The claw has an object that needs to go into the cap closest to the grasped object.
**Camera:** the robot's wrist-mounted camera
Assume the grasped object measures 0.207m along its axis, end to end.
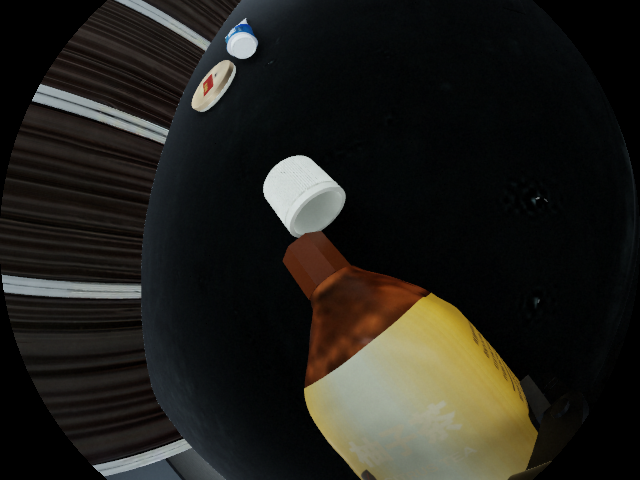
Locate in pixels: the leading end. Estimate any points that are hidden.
(304, 249)

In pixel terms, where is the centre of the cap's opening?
(318, 214)

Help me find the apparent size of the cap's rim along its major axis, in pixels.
58 px

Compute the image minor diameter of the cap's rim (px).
29 px

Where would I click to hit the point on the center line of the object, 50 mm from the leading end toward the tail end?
(375, 339)

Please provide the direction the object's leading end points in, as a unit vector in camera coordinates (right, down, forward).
[-0.56, -0.66, 0.50]

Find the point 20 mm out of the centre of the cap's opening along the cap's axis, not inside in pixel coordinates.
(348, 248)

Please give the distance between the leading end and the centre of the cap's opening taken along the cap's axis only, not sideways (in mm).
4 mm

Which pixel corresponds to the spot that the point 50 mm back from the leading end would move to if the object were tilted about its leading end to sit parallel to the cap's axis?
(373, 339)

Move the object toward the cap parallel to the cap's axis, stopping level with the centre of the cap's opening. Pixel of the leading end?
(300, 243)

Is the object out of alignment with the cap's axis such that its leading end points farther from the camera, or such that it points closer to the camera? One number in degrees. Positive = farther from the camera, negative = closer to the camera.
6

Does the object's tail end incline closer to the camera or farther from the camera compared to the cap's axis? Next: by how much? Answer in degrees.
Closer, 6 degrees

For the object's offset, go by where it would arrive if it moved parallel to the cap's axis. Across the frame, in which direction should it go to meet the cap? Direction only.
right

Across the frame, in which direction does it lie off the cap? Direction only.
left

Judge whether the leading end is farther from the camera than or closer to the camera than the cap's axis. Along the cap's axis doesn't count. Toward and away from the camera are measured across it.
Farther

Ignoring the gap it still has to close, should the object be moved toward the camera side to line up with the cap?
Yes
